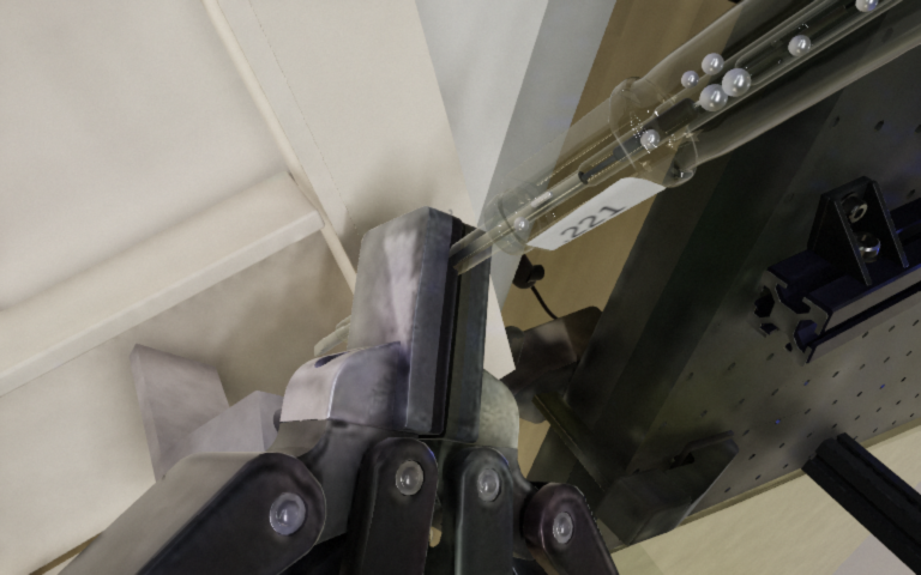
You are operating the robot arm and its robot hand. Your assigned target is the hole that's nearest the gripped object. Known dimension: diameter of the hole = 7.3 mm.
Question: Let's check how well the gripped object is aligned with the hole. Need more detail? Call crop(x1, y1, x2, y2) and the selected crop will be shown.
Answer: crop(230, 260, 410, 440)
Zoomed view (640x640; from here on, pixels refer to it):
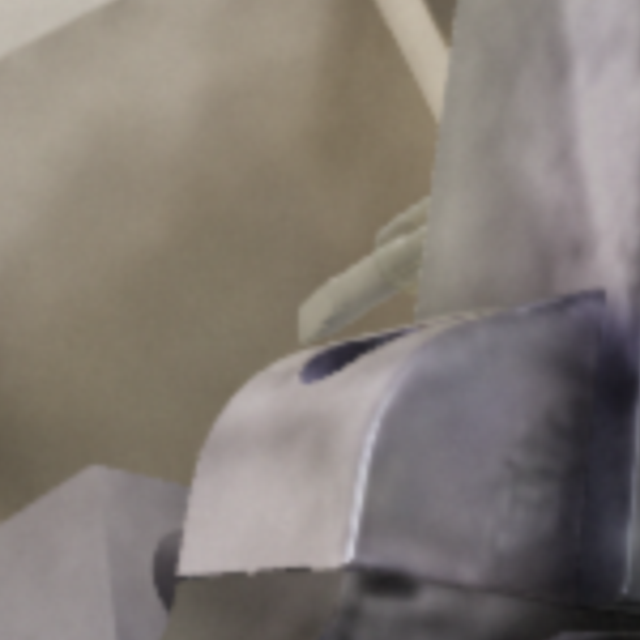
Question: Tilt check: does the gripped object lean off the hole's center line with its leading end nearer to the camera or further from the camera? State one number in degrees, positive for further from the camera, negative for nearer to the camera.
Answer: 21
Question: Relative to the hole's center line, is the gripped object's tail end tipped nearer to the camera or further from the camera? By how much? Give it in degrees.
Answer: nearer, 21°
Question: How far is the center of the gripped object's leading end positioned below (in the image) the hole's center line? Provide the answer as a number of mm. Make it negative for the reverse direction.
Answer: -10.1
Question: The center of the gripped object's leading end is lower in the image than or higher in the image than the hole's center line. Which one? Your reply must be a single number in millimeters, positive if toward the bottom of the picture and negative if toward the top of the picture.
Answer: -10.1
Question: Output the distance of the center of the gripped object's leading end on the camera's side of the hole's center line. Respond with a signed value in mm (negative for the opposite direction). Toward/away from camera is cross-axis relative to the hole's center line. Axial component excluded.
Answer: -9.9
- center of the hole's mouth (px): (199, 583)
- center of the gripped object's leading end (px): (301, 327)
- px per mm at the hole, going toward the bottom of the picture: 16.4
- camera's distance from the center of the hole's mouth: 14.8 cm
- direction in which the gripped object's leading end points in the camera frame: [-0.63, 0.38, 0.68]
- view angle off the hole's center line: 49°
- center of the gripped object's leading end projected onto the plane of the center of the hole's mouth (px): (202, 392)
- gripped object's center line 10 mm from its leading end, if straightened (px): (414, 252)
